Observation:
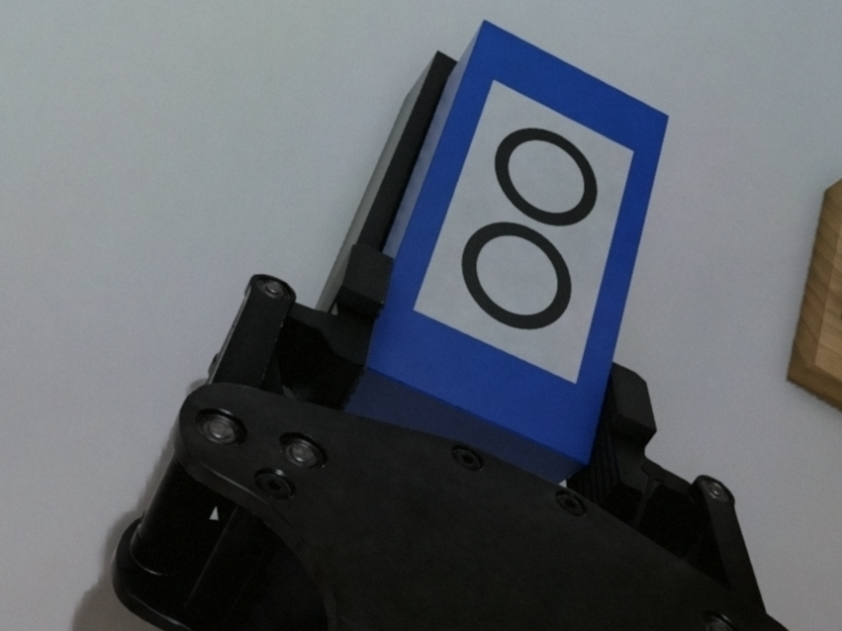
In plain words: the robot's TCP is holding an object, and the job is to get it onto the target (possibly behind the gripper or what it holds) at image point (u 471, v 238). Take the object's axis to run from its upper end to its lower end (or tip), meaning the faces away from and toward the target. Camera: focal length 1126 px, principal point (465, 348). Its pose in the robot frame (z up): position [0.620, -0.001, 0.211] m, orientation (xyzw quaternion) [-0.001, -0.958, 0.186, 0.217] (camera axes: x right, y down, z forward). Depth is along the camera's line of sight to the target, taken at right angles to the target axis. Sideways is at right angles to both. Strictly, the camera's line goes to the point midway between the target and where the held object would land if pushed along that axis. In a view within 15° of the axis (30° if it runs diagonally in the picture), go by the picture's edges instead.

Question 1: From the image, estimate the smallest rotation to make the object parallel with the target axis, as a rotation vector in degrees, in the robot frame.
[-2, -2, 0]
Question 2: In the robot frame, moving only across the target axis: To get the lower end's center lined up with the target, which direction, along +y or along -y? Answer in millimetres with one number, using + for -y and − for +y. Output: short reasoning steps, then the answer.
Move toward the bottom of the picture ≈ -7.7 mm, along [-0.72, 0.70, 0.00]
Move to the far side ≈ 8.2 mm, along [-0.70, -0.72, 0.00]
y: -7.7 × 0.7 + 8.2 × -0.72 = -11.3 mm
Answer: 11.3
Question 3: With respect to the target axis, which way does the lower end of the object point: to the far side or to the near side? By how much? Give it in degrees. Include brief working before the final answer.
If it were straight, the object would be seen about 37° from end-on
It's seen about 37° from end-on
Its upper end leans 37 - 37 = 0°
Answer: 0°
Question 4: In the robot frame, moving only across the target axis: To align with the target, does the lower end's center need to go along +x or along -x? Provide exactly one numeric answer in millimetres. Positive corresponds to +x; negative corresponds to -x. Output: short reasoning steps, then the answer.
Move toward the bottom of the picture ≈ -7.7 mm, along [-0.72, 0.70, 0.00]
Move to the far side ≈ 8.2 mm, along [-0.70, -0.72, 0.00]
x: -7.7 × -0.72 + 8.2 × -0.7 = -0.2 mm
Answer: -0.2
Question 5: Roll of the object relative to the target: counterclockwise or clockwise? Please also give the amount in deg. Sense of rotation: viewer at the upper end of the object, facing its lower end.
0°
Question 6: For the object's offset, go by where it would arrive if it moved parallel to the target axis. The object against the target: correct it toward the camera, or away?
away
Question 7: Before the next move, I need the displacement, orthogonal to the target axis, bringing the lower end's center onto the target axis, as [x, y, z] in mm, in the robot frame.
[-0.2, -11.3, 0.0]
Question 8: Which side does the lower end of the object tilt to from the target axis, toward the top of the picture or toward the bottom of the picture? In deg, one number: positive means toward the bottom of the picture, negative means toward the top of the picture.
3
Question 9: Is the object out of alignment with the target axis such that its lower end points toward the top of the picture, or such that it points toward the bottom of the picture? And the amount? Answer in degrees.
Down, 3°
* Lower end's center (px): (490, 272)
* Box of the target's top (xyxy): [309, 45, 602, 456]
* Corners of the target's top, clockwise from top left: (435, 45), (602, 139), (513, 456), (309, 361)
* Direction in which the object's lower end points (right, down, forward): [-0.37, 0.40, 0.84]
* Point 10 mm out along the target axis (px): (492, 216)
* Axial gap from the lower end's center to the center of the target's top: 7.3 mm
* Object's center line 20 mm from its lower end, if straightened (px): (537, 228)
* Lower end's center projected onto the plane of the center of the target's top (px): (475, 286)
